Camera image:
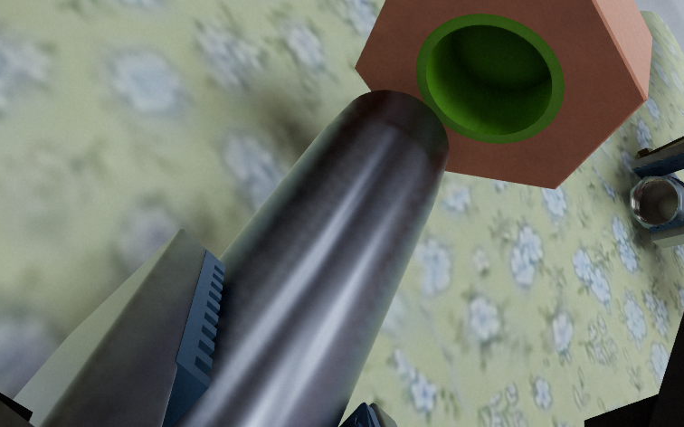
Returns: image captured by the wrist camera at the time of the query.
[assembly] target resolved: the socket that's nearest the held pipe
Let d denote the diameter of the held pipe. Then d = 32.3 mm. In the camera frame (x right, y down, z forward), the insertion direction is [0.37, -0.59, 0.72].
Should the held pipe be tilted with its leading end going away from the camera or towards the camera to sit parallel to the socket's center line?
towards

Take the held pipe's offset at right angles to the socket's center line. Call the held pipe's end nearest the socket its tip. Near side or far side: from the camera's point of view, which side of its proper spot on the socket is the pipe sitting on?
Far side

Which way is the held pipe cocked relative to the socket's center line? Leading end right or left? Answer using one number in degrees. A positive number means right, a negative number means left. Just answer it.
-1

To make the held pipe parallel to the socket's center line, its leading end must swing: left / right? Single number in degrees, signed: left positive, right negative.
-1
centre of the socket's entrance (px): [486, 83]
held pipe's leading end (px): [396, 136]
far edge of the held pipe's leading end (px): [377, 173]
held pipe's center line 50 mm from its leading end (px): [313, 274]
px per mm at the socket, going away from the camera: 2.9
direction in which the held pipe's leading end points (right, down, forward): [0.34, -0.54, 0.77]
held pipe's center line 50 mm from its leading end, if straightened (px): [305, 283]
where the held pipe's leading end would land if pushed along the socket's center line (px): [429, 82]
